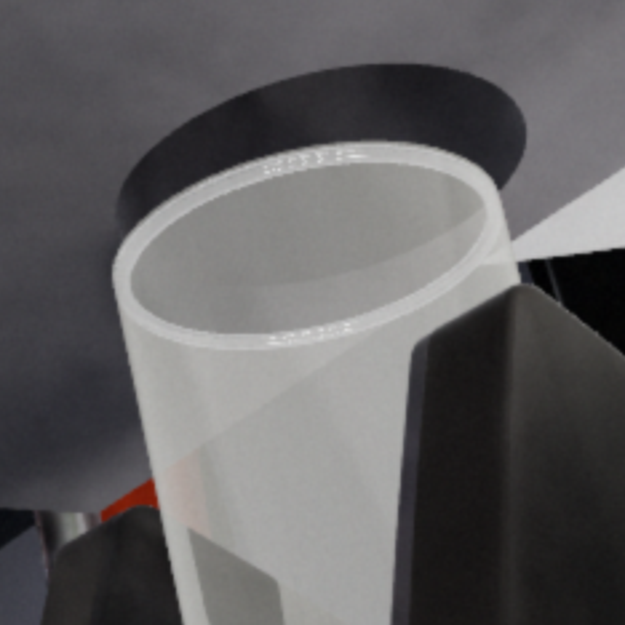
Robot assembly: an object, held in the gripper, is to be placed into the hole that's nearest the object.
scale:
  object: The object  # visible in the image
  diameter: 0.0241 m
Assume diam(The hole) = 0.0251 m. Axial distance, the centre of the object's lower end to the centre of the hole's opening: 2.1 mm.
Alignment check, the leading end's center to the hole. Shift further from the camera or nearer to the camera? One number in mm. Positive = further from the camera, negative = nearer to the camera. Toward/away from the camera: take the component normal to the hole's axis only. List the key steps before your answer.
Leading end at (308, 248), hole at (323, 185)
Gap along the axis ≈ 2.1 mm
Pushed straight in, it lands at (301, 218)
Its miss has a component of 26.1 px further from the camera
Scale that way ≈ 7.73 px/mm
Offset = 26.1 / 7.73 = 3.4 mm
Final answer: -3.4

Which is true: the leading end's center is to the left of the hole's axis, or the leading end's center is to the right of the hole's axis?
left

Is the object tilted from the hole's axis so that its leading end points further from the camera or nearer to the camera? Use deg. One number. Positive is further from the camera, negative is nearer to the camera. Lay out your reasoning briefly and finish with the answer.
Leading end at (308, 248)
20 mm back along its center line: (380, 559)
If it were straight, that would be at (386, 559)
The difference has a component of 1.4 px nearer to the camera
At about 4.89 px/mm, that's 1.4 / 4.89 = 0.3 mm
Its back end leans asin(0.3 / 20) = 1° that way, so its leading end points further from the camera
Final answer: 1

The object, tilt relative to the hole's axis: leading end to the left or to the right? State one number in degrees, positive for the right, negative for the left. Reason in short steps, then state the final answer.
Leading end at (308, 248)
20 mm back along its center line: (380, 559)
If it were straight, that would be at (386, 559)
The difference has a component of 5.6 px to the left
At about 17.92 px/mm, that's 5.6 / 17.92 = 0.3 mm
Its back end leans asin(0.3 / 20) = 1° that way, so its leading end points to the right
Final answer: 1
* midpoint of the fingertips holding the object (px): (403, 506)
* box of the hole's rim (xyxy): [115, 64, 526, 286]
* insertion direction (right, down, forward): [-0.22, -0.87, 0.44]
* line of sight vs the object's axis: 63°
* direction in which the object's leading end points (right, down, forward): [-0.21, -0.87, 0.45]
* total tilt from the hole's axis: 1°
